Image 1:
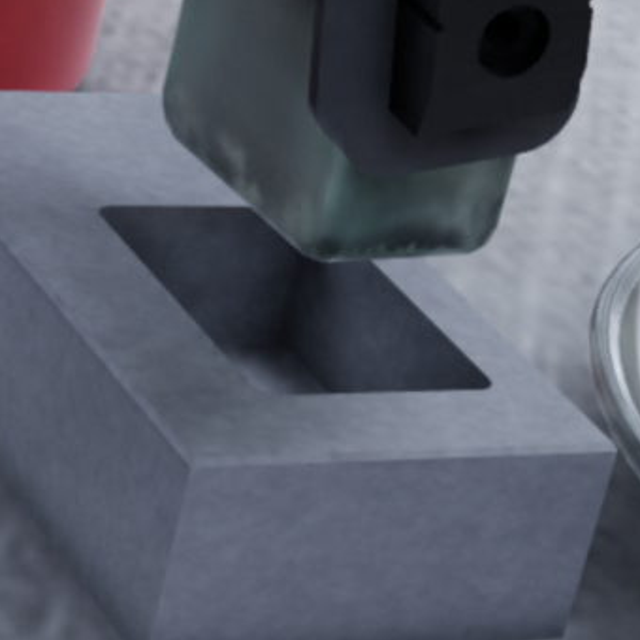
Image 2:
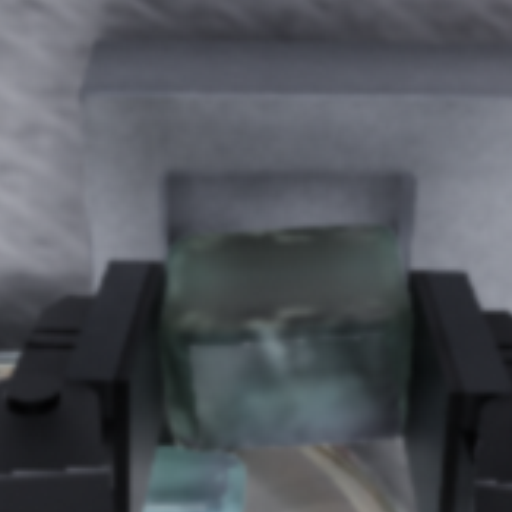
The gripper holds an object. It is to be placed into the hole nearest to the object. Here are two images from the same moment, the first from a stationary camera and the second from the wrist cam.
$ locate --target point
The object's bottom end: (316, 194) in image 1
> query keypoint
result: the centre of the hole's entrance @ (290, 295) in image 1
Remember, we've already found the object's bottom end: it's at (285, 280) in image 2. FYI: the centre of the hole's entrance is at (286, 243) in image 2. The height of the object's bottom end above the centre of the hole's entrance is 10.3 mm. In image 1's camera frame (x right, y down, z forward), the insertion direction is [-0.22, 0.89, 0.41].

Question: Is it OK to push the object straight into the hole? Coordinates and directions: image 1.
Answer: Not yet. Roll the object 5° clockwise, as seen from its rear end. Then push it straight in.
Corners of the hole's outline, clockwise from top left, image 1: (91, 205), (316, 206), (499, 389), (261, 395)
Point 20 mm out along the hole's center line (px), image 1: (339, 95)
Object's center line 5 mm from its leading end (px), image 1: (329, 144)
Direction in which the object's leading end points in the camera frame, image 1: [-0.22, 0.88, 0.42]
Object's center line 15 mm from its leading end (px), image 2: (287, 344)
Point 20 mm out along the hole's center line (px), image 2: (290, 320)
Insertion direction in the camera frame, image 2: [-0.01, -0.47, 0.88]
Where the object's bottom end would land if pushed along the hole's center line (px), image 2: (283, 242)
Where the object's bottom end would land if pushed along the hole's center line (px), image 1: (291, 296)
